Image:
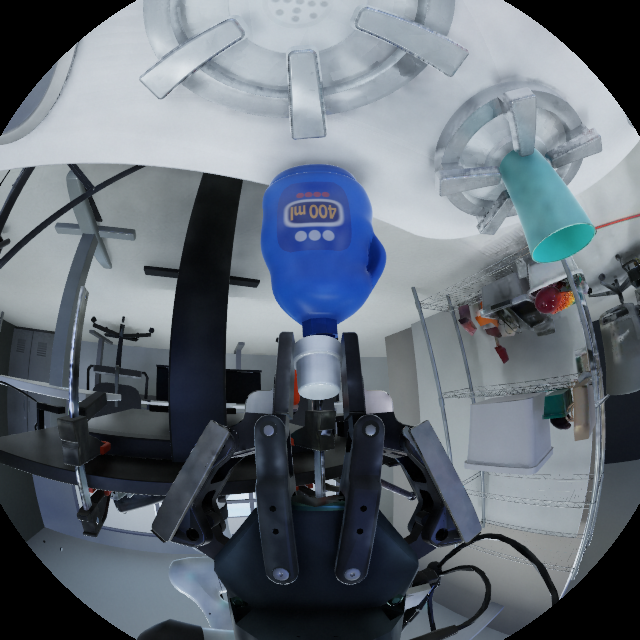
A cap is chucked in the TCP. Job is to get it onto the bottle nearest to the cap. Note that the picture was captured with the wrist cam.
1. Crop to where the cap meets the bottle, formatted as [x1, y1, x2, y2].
[260, 300, 390, 430]
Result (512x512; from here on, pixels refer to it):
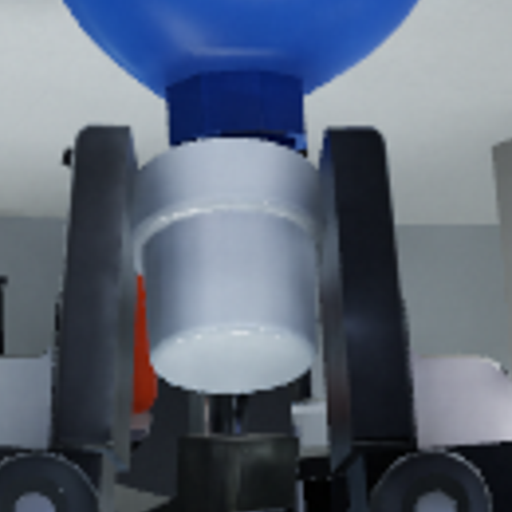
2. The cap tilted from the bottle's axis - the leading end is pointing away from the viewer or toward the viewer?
Away
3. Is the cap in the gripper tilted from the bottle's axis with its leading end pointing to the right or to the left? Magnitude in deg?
0°
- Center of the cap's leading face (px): (226, 193)
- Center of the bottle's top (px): (238, 147)
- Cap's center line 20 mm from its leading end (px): (233, 336)
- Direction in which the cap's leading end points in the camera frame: [-0.05, -0.76, 0.64]
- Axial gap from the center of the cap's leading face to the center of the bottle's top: 7.8 mm
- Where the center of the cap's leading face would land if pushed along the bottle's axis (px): (223, 134)
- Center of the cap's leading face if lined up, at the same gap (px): (241, 203)
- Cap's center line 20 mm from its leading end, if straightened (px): (234, 351)
